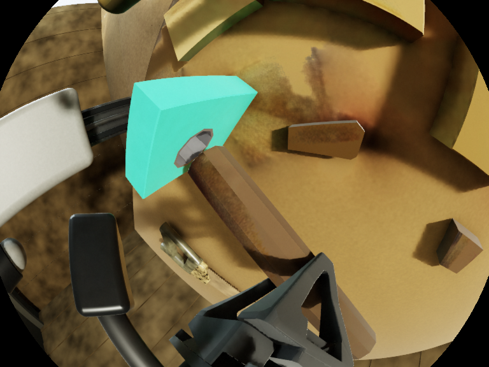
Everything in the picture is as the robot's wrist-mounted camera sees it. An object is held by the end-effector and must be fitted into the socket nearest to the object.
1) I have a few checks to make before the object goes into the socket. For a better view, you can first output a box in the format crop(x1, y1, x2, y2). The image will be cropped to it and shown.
crop(80, 60, 330, 310)
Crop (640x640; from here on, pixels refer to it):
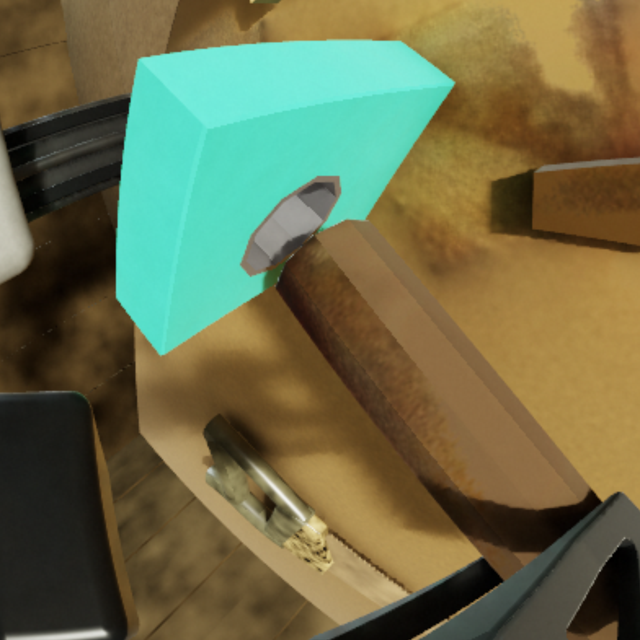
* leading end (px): (324, 259)
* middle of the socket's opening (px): (293, 226)
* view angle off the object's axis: 65°
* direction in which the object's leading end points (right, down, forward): [-0.62, -0.76, 0.21]
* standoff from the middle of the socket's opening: 14 mm
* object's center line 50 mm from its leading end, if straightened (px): (443, 375)
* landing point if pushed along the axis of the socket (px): (294, 228)

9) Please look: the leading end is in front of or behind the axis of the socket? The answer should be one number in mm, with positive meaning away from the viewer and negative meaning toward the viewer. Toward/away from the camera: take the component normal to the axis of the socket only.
+2

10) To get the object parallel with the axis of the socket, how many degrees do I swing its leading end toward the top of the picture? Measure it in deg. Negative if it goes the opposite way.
-7

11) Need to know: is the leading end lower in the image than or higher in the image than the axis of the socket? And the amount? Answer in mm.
0 mm

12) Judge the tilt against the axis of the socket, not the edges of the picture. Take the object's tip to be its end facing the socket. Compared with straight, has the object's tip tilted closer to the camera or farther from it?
Farther from the camera.

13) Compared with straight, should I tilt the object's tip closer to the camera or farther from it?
Closer to the camera.
